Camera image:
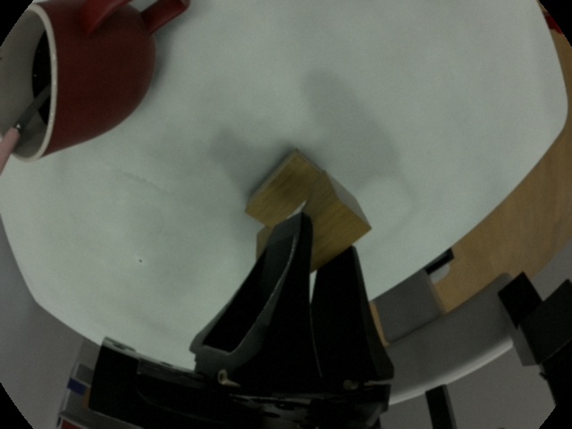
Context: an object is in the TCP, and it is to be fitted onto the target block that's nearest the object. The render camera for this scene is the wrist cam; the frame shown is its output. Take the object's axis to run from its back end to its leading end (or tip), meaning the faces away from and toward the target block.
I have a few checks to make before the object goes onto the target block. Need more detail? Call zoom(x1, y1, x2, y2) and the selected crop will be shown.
zoom(210, 90, 420, 300)
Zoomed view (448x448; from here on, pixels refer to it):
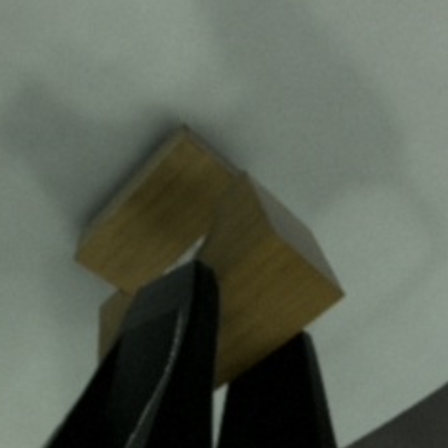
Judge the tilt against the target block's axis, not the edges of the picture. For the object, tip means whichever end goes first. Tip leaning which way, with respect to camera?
Toward the camera.
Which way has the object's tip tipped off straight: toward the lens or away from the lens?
Toward the lens, by 2°.
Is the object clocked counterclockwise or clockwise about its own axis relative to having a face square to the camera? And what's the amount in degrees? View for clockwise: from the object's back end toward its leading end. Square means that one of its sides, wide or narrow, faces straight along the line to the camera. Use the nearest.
35° counterclockwise
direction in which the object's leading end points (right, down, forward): [-0.08, -0.61, 0.79]
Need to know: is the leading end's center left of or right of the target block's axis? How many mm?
12.6 mm right
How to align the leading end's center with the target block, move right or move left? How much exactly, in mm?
12.6 mm left
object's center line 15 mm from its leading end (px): (210, 306)
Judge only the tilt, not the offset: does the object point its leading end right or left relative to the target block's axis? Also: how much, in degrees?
4° left
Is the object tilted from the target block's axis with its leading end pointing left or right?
left
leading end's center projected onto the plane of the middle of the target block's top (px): (196, 224)
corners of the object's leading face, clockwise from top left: (98, 306), (243, 168), (311, 230), (170, 347)
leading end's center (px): (202, 269)
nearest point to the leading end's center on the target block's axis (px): (158, 273)
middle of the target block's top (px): (157, 227)
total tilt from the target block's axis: 4°
